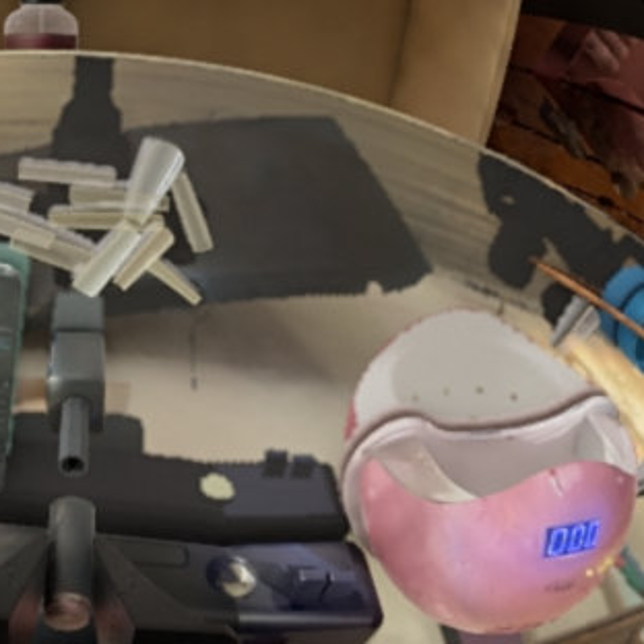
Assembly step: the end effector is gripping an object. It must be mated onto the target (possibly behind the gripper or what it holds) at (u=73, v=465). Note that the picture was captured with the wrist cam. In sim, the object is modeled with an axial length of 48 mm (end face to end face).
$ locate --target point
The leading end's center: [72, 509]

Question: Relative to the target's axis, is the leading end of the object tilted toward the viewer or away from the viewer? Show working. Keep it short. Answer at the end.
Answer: If it were straight, the object would be seen about 47° from end-on
It's seen about 54° from end-on
Its rear end leans 54 - 47 = 7° away from the viewer, so its leading end points toward the viewer
Answer: Toward

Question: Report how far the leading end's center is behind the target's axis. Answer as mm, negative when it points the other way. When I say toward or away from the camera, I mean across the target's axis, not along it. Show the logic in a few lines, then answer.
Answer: Leading end at [72, 509], target at [73, 465]
Gap along the axis ≈ 23.1 mm
Pushed straight on, it lands at [74, 468]
Its miss has a component of 3.0 px away from the viewer
Scale that way ≈ 1.78 px/mm
Offset = 3.0 / 1.78 = 1.7 mm
Answer: 1.7

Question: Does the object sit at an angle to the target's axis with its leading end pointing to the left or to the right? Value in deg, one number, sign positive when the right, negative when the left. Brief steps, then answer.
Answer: Leading end at [72, 509]
30 mm back along its center line: [68, 578]
If it were straight, that would be at [69, 572]
The difference has a component of 0.9 px to the left
At about 2.84 px/mm, that's 0.9 / 2.84 = 0.3 mm
Its rear end leans asin(0.3 / 30) = 1° that way, so its leading end points to the right
Answer: 1
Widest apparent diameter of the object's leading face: 45 px
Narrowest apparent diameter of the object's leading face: 26 px
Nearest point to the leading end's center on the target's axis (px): [71, 506]
